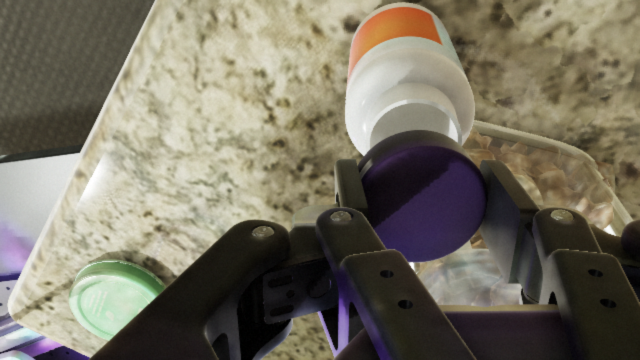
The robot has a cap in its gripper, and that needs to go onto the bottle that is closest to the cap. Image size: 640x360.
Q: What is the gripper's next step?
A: Swing the cap's rear end 8 degrees left and 3 degrees farther from the camera, pivoting on its leading end. Move the cap 2.1 mm right and 2.8 mm closer to the camera. Then slide it straight on.
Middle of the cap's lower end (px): (412, 186)
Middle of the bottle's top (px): (413, 143)
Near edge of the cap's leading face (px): (404, 130)
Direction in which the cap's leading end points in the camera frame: [-0.05, -0.46, 0.89]
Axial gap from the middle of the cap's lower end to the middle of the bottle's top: 24.3 mm
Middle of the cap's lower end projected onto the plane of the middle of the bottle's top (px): (408, 150)
